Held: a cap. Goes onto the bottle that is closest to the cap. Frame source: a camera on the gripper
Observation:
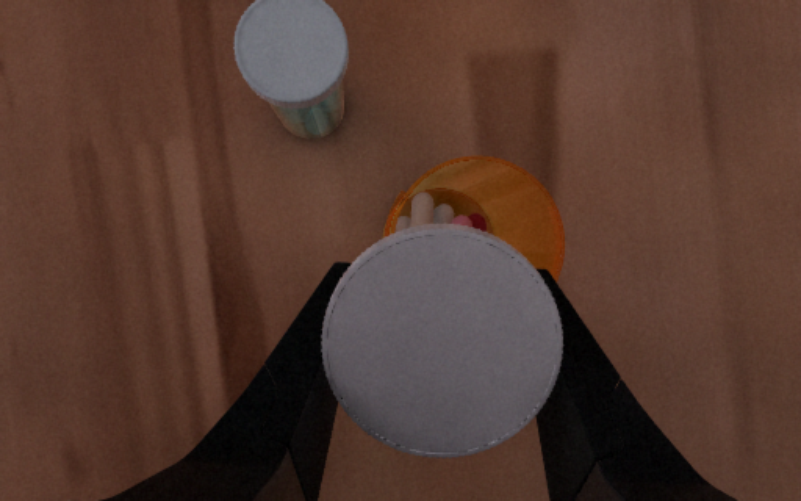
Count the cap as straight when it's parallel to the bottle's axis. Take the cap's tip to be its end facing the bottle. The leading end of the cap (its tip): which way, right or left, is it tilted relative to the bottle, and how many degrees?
Right, 6°
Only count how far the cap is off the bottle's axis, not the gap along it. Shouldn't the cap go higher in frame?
Yes
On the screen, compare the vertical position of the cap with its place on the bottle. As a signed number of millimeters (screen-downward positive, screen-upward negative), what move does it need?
-18.2 mm
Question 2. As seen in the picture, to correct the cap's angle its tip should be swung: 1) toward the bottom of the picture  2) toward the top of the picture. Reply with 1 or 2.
1
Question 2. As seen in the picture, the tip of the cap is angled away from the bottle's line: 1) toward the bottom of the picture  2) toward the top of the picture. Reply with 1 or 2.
2
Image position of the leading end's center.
(440, 337)
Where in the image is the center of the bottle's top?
(478, 244)
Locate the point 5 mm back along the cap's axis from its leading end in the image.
(441, 346)
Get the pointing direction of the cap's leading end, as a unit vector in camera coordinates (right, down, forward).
[0.03, -0.19, 0.98]
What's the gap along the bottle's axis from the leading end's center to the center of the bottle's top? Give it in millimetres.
Can't tell exactly from nearly end-on: probably 7 to 22 mm. A side view would settle it.
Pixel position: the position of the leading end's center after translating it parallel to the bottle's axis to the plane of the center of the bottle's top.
(428, 323)
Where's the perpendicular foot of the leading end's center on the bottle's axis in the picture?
(498, 245)
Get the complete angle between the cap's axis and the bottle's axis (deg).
12°
